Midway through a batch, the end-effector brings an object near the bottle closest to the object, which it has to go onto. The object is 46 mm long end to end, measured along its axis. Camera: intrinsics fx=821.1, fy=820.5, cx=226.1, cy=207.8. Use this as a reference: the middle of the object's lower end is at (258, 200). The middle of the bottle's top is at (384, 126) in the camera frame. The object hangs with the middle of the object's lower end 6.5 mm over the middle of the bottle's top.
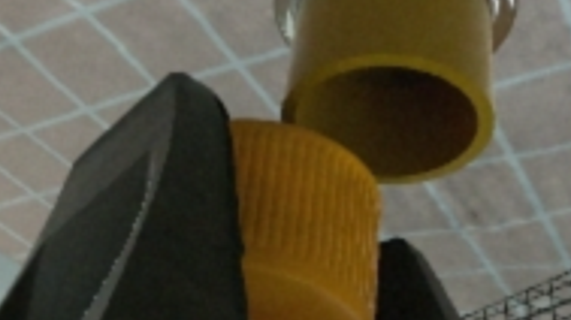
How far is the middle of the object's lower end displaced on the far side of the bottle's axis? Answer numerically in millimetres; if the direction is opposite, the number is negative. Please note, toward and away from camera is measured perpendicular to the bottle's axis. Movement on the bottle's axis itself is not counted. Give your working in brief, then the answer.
Leading end at (258, 200), bottle at (384, 126)
Gap along the axis ≈ 6.5 mm
Pushed straight on, it lands at (264, 159)
Its miss has a component of 44.5 px farther from the camera
Scale that way ≈ 4.7 px/mm
Offset = 44.5 / 4.7 = 9.5 mm
Final answer: 9.5
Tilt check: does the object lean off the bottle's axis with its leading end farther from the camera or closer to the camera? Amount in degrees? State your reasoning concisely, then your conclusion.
If it were straight, the object would be seen about 58° from end-on
It's seen about 52° from end-on
Its back end leans 58 - 52 = 6° closer to the camera, so its leading end points farther from the camera
Final answer: farther, 6°
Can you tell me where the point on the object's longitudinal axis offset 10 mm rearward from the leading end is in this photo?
(249, 265)
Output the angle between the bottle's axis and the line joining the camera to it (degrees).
52°
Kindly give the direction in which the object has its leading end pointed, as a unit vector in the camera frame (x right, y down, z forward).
[0.13, -0.79, 0.60]
